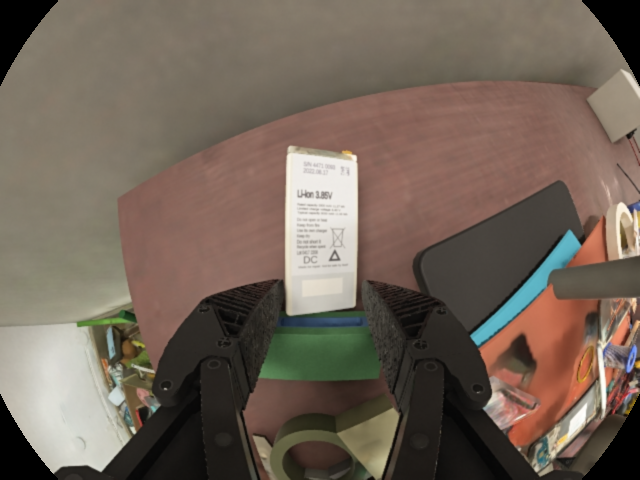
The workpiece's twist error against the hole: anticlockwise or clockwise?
The twist error is anticlockwise.
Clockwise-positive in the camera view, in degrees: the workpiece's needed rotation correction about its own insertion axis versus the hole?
24°
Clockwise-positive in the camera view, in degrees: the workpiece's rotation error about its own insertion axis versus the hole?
-24°
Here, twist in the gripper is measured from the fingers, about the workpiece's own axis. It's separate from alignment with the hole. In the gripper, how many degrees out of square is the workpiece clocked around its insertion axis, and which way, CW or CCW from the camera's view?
23° CCW
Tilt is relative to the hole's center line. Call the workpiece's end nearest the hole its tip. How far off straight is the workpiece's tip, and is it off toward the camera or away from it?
9°, toward the camera
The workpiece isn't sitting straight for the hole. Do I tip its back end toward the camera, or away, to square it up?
Toward
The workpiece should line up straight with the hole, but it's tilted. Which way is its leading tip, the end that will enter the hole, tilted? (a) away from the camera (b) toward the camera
b
